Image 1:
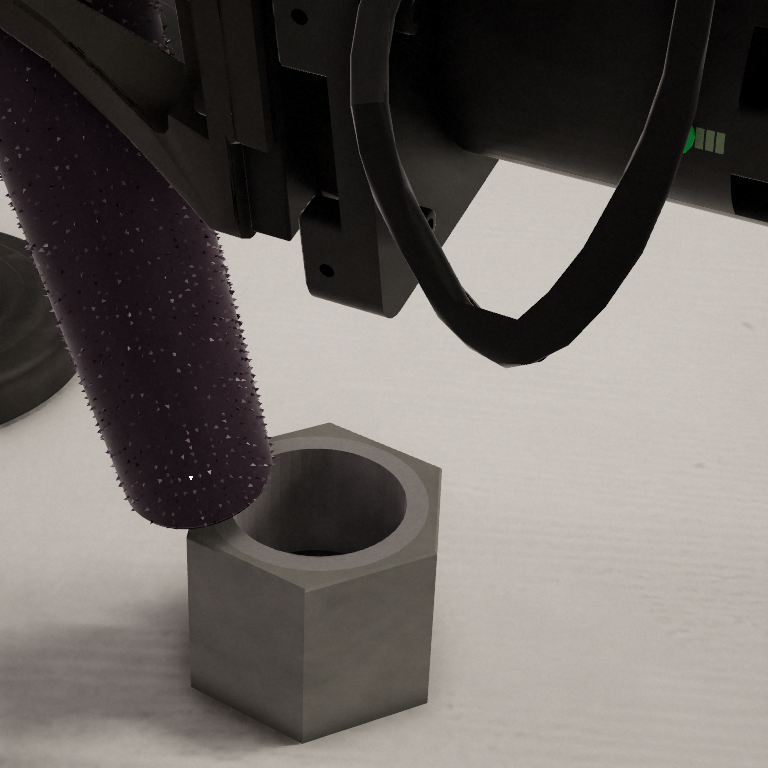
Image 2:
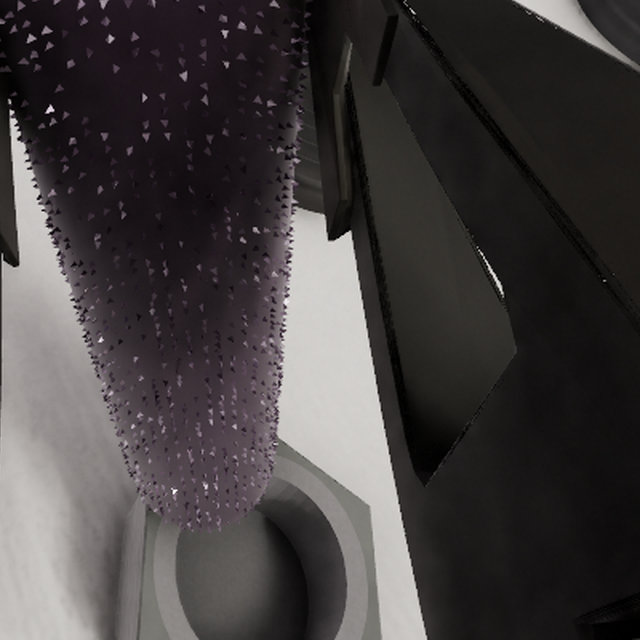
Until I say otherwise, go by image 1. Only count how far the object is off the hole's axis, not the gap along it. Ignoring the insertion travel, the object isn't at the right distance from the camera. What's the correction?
Move it farther from the camera.

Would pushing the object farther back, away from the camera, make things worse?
No

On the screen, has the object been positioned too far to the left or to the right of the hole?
It has been positioned too far to the left.

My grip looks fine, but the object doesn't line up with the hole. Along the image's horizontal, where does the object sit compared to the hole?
To the left of it.

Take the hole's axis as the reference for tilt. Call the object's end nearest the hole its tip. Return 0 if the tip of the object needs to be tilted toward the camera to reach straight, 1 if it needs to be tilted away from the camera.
0

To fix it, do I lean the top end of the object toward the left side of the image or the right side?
Right side

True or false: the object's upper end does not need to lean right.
false
